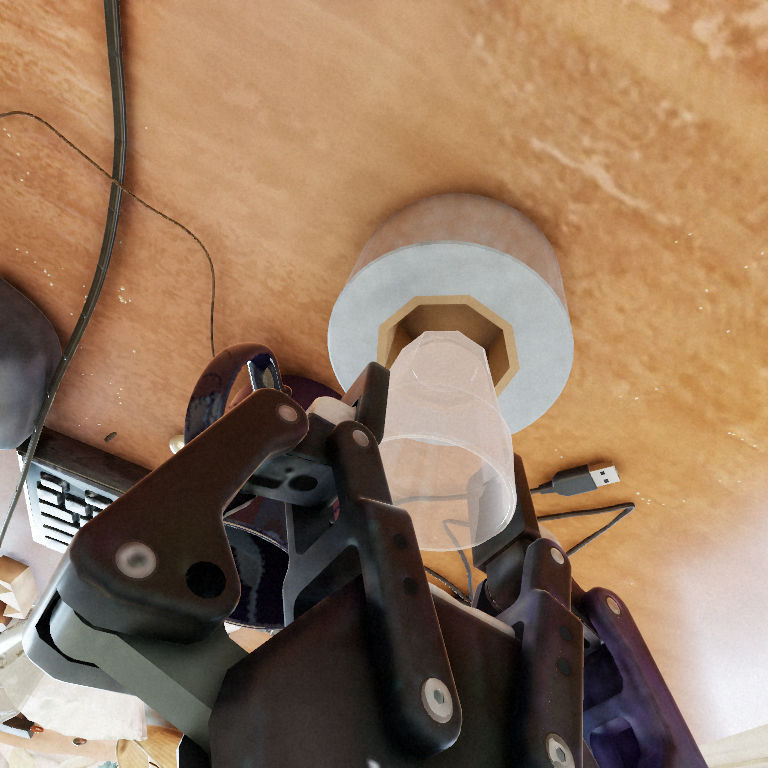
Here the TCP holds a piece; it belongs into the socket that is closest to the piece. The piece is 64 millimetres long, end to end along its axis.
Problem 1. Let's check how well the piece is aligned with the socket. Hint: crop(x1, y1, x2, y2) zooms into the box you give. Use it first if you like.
crop(330, 210, 650, 530)
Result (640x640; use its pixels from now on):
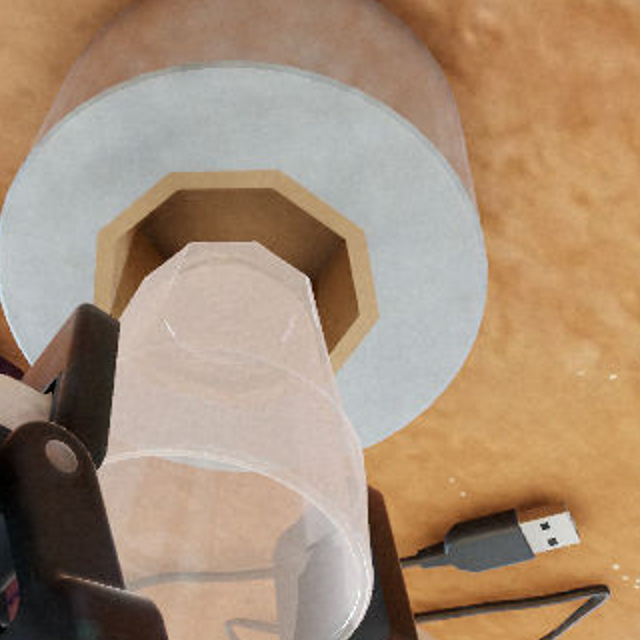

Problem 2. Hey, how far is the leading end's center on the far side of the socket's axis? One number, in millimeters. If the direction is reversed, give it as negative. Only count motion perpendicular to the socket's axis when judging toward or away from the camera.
+1.9

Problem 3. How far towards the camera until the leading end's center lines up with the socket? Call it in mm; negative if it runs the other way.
+1.9

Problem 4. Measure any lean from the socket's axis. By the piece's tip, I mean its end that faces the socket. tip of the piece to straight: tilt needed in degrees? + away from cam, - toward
+2°

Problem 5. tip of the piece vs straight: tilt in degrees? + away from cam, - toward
-2°
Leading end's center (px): (228, 311)
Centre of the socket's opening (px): (230, 295)
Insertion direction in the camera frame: [0.17, -0.60, 0.78]
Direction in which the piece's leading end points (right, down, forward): [0.17, -0.62, 0.77]
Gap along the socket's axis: 2.6 mm
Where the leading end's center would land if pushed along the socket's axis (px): (229, 303)
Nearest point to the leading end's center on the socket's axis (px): (229, 303)
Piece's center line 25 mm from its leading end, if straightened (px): (215, 396)
